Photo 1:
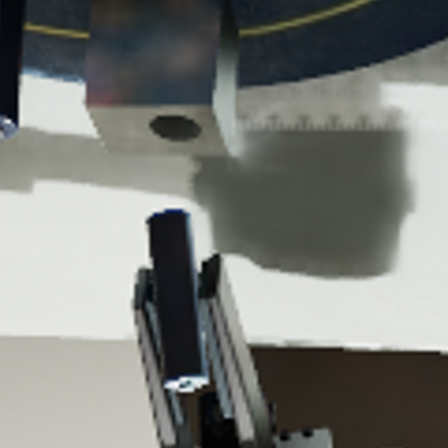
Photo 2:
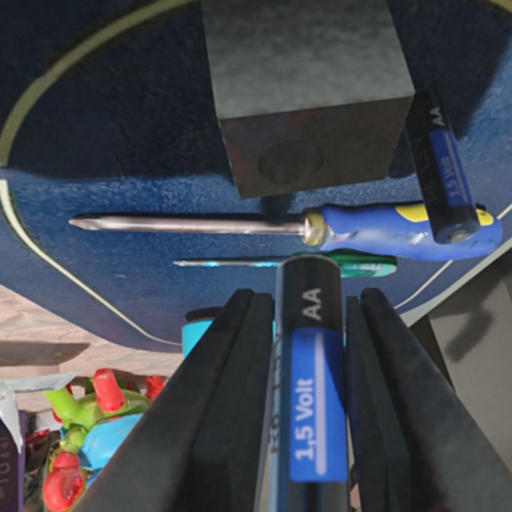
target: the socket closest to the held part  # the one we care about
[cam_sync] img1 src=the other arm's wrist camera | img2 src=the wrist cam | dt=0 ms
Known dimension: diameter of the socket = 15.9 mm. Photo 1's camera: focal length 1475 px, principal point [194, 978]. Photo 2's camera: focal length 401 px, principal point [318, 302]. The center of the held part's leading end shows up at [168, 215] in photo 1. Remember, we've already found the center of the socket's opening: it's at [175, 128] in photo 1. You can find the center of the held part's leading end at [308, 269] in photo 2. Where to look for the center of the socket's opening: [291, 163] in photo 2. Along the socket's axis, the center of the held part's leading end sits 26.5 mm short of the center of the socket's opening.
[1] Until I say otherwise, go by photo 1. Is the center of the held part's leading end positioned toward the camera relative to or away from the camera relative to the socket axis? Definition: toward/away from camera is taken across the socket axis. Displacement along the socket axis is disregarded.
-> toward
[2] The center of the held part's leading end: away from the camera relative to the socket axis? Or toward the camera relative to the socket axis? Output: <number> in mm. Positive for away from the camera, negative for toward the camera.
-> -1.6
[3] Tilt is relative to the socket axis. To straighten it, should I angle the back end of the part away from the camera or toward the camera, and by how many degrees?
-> Toward the camera, 6.4 degrees
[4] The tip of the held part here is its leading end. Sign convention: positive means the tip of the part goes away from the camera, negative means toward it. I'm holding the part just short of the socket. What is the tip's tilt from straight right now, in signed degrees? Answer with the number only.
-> -6.4
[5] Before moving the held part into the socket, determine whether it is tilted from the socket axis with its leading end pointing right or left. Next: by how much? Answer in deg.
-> left, 12.0 degrees
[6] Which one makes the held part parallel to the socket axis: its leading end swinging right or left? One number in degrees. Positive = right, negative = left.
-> 12.0
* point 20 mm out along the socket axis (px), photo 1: [169, 195]
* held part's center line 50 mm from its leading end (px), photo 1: [186, 387]
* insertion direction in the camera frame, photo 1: [0.09, -0.99, -0.07]
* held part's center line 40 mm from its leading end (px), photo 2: [309, 465]
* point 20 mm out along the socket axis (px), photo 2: [306, 239]
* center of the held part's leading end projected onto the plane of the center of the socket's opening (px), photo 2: [289, 167]
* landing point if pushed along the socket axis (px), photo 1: [176, 125]
